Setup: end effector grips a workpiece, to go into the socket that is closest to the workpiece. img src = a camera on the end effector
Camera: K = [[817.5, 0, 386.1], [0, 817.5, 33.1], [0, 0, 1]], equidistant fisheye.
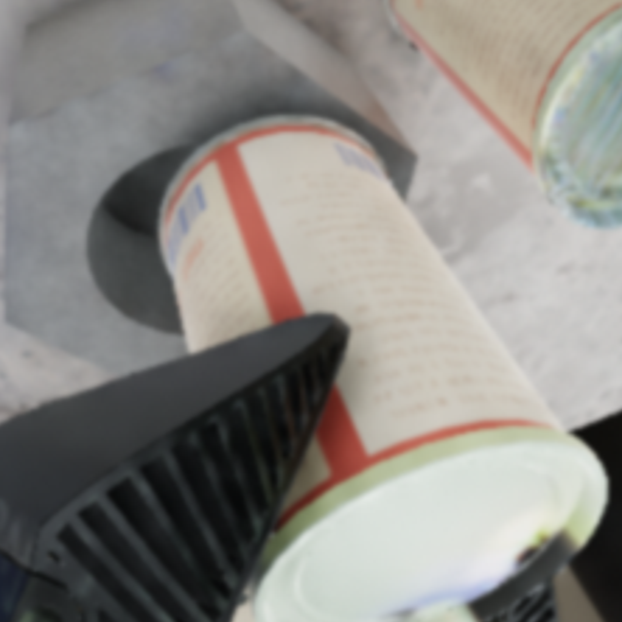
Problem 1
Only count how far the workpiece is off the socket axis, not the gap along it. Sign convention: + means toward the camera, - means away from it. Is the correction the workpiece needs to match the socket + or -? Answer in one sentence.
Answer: The correction is -.
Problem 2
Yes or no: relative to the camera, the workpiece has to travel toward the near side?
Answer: No
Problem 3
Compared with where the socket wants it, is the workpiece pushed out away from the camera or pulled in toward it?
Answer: Pulled in
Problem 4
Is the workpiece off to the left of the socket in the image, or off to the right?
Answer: It's off to the right.
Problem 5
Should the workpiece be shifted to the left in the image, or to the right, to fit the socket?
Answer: It should be shifted to the left.
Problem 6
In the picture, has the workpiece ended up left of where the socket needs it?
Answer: No
